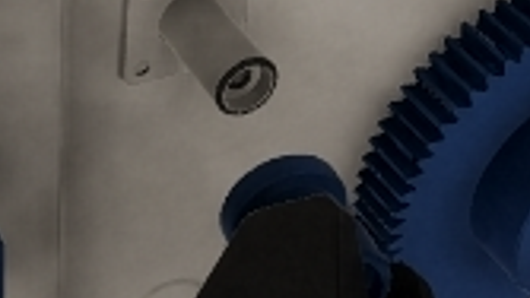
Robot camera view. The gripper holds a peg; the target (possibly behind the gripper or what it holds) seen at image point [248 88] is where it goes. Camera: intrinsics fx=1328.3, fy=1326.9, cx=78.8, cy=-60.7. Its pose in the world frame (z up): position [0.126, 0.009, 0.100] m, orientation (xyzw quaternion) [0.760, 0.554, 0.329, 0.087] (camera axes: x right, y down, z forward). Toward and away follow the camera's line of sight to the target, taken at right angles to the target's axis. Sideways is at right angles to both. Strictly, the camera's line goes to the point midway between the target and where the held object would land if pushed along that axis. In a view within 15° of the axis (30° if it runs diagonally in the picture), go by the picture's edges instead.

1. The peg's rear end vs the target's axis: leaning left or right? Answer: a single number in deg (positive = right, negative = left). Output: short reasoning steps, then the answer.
Leading end at (278, 200)
10 mm back along its center line: (315, 265)
If it were straight, that would be at (327, 261)
The difference has a component of 11.5 px left
At about 9.46 px/mm, that's 11.5 / 9.46 = 1.2 mm
Its rear end leans asin(1.2 / 10) = 7° that way, so its leading end points right
Answer: -7
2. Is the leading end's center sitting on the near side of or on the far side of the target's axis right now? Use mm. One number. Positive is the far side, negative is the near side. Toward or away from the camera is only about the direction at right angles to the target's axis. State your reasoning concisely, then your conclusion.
Leading end at (278, 200), target at (248, 88)
Gap along the axis ≈ 13.7 mm
Pushed straight on, it lands at (218, 126)
Its miss has a component of 9.9 px to the far side
Scale that way ≈ 5.53 px/mm
Offset = 9.9 / 5.53 = 1.8 mm
Answer: 1.8
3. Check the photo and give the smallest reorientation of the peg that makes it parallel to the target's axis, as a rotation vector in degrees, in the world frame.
[-8, 1, 0]
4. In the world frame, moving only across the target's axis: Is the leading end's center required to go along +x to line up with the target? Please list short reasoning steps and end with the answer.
Move right ≈ 5.6 mm, along [-0.38, 0.93, 0.00]
Move to the far side ≈ -1.8 mm, along [0.93, 0.38, 0.00]
x: 5.6 × -0.38 + -1.8 × 0.93 = -3.8 mm
Answer: no
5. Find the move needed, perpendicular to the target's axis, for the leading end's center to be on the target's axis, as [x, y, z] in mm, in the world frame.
[-3.8, 4.5, 0.0]
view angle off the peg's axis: 50°
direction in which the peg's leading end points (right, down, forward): [-0.27, -0.52, 0.81]
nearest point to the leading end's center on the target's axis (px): (310, 160)
